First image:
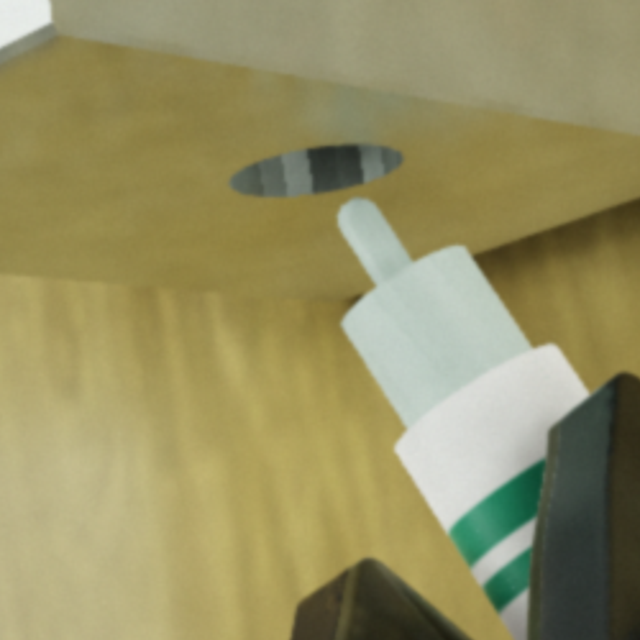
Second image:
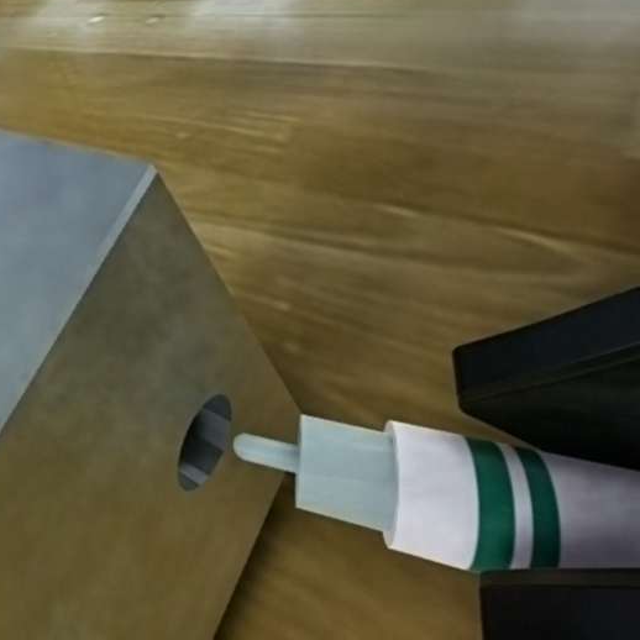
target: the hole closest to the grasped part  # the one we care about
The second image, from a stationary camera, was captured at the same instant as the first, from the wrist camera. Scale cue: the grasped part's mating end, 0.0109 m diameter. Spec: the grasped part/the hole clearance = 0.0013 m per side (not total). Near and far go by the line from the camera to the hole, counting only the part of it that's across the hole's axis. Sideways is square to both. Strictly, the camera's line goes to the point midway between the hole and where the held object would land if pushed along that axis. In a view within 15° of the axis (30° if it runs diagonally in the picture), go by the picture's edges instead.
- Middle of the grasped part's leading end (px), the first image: (347, 201)
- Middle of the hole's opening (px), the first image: (316, 171)
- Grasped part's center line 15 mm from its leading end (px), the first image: (455, 367)
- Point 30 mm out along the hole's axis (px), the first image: (378, 567)
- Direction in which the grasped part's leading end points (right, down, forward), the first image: [-0.50, -0.78, 0.36]
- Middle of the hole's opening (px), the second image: (206, 442)
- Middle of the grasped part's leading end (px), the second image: (233, 443)
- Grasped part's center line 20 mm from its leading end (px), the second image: (410, 487)
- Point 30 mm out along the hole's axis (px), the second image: (479, 599)
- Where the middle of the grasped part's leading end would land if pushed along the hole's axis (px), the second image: (213, 432)
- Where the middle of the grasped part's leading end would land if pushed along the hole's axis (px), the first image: (341, 166)
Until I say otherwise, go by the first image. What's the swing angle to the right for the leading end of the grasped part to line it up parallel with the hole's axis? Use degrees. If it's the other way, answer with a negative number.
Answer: 23.2
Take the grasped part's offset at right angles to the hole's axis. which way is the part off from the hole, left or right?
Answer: right
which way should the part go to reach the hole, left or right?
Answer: left
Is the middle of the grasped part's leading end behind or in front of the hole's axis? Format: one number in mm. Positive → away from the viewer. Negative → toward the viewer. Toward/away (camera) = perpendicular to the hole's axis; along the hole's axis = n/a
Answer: -0.4
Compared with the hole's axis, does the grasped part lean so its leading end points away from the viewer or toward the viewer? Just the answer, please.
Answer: Away
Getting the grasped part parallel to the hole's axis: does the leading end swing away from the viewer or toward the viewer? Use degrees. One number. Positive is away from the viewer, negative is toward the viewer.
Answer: -1.6
